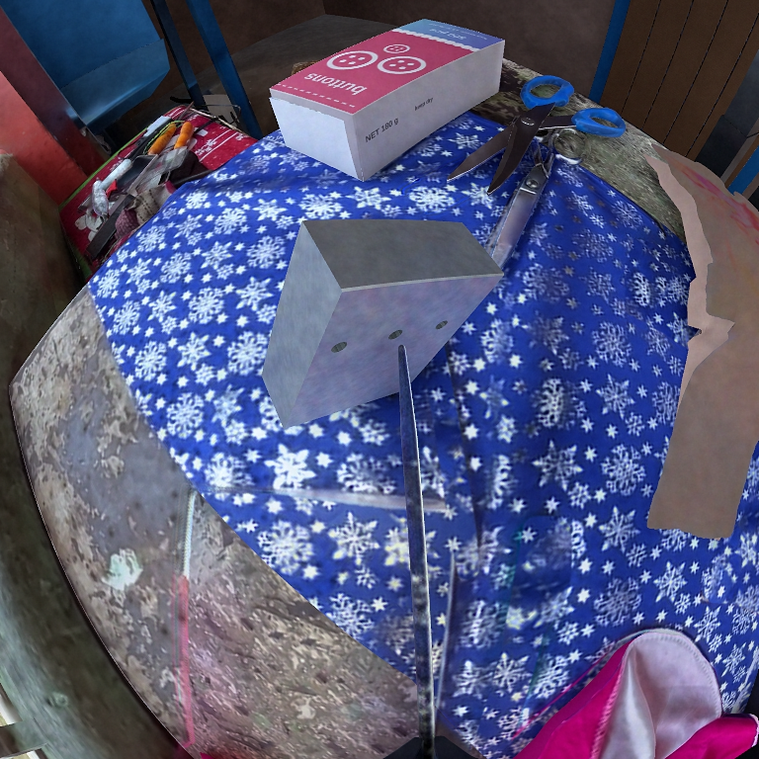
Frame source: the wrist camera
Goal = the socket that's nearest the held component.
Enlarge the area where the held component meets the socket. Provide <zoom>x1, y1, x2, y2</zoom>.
<zoom>350, 310, 500, 460</zoom>
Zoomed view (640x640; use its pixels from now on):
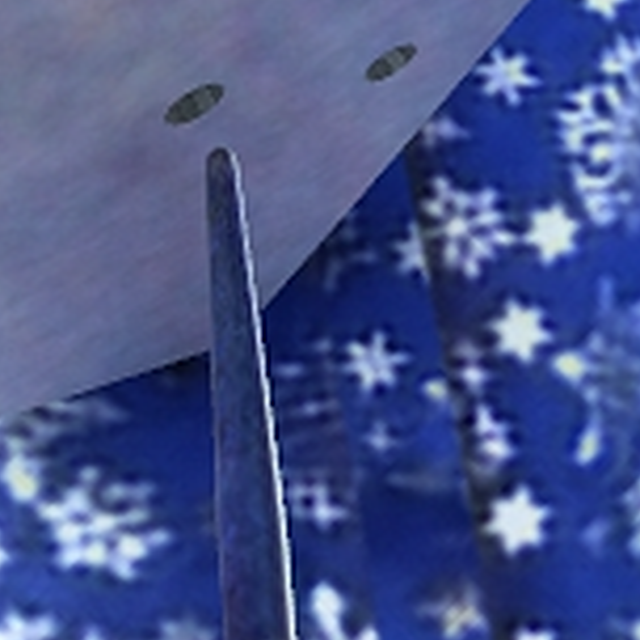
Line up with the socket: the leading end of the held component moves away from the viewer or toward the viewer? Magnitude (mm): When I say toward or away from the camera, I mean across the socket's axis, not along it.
0 mm
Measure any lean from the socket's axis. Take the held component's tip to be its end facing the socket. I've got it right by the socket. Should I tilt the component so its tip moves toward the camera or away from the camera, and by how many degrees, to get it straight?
Tip toward the camera, 10.3°
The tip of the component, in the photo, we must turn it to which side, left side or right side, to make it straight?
left
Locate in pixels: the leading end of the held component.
[219, 145]
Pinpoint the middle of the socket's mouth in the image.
[194, 104]
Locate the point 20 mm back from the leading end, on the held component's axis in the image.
[241, 396]
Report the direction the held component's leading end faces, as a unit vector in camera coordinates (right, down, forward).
[-0.05, -0.91, 0.41]
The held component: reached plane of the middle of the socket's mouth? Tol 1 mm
No
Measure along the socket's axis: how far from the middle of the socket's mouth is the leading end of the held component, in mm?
4 mm
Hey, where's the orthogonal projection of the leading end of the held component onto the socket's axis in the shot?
[219, 146]
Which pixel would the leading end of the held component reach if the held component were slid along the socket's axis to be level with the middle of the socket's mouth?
[194, 103]
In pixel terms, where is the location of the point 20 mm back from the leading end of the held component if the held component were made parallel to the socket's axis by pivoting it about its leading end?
[352, 371]
